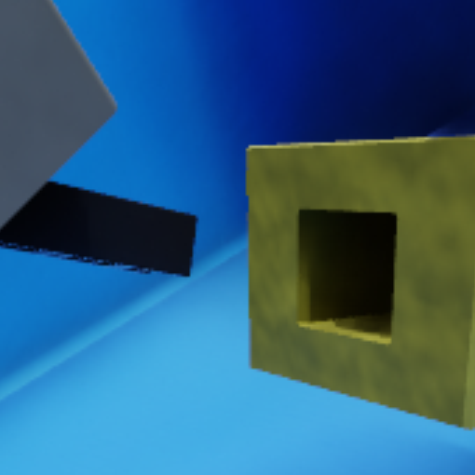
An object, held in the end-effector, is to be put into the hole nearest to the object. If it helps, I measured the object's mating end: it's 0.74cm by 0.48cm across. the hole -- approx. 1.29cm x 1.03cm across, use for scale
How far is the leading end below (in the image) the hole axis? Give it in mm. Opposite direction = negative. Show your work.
Leading end at [170, 246], hole at [342, 274]
Gap along the axis ≈ 13.2 mm
Pushed straight in, it lands at [295, 236]
Its miss has a component of 42.1 px toward the top of the picture
Scale that way ≈ 11.86 px/mm
Offset = 42.1 / 11.86 = 3.5 mm
Final answer: -3.5

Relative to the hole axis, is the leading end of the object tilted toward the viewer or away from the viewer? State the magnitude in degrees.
away, 2 degrees

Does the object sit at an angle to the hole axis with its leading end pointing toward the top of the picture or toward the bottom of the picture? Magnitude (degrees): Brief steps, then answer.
Leading end at [170, 246]
10 mm back along its center line: [60, 223]
If it were straight, that would be at [59, 254]
The difference has a component of 31.3 px toward the top of the picture
At about 13.76 px/mm, that's 31.3 / 13.76 = 2.3 mm
Its rear end leans asin(2.3 / 10) = 13° that way, so its leading end points toward the bottom of the picture
Final answer: down, 13 degrees

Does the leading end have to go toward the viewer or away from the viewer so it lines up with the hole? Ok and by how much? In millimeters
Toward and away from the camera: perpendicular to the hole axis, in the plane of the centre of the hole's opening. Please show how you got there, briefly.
Leading end at [170, 246], hole at [342, 274]
Gap along the axis ≈ 13.2 mm
Pushed straight in, it lands at [295, 236]
Its miss has a component of 45.1 px away from the viewer
Scale that way ≈ 7.07 px/mm
Offset = 45.1 / 7.07 = 6.4 mm
Final answer: toward, 6.4 mm
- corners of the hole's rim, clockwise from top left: [297, 208], [397, 212], [391, 344], [297, 325]
